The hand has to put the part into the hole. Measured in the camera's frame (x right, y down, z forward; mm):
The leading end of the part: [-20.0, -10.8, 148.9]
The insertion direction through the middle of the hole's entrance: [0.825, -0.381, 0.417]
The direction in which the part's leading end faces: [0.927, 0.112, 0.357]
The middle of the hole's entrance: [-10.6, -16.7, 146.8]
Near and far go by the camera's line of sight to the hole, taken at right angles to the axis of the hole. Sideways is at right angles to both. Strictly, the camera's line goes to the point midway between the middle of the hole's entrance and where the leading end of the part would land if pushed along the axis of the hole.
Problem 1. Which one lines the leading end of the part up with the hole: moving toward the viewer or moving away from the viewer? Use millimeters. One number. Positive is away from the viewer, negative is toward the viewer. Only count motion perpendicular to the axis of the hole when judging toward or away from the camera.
-6.3

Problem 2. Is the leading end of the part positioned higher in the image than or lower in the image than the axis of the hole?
Lower

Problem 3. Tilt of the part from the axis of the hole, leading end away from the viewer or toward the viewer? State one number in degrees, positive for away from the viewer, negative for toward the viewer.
-5

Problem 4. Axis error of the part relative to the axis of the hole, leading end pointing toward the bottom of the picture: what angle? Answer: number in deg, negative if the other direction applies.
29
